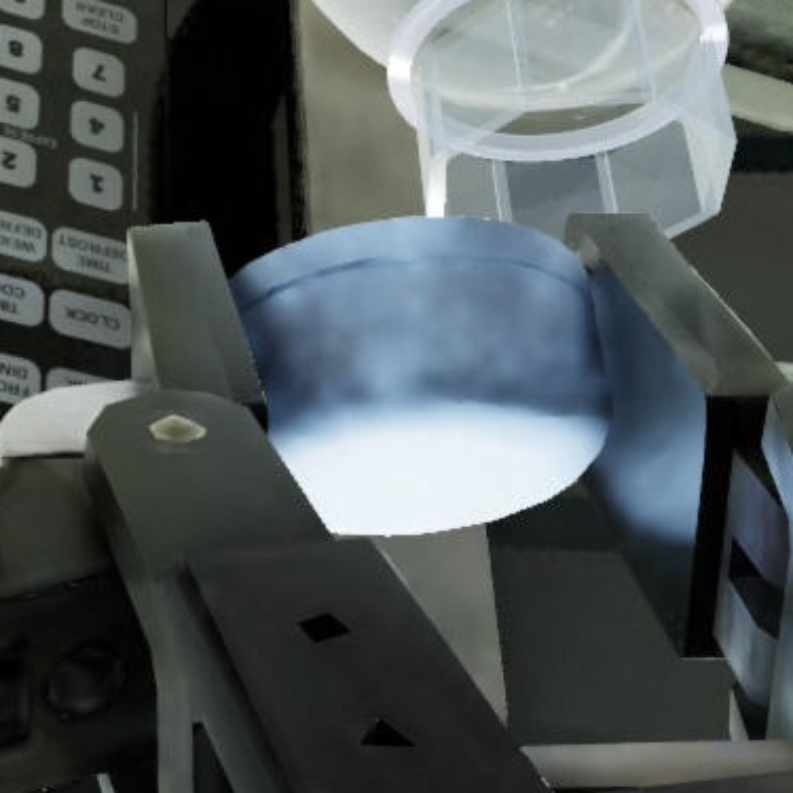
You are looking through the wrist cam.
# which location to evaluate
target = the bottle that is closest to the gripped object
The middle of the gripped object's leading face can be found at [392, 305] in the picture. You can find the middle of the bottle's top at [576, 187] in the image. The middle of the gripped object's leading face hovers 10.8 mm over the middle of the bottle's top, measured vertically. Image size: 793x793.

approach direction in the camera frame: [0.06, -0.80, 0.60]
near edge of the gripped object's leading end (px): [373, 214]
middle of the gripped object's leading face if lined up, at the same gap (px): [593, 291]
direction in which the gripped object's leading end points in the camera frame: [-0.02, -0.85, 0.53]
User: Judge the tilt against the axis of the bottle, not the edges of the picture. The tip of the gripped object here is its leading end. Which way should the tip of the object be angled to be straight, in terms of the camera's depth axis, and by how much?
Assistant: Away from the camera, 6°
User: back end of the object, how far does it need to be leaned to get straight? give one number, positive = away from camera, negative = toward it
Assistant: -6°
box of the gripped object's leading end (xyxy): [203, 211, 586, 386]
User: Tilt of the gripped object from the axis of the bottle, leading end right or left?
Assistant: left
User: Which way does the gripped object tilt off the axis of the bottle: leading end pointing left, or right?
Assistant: left
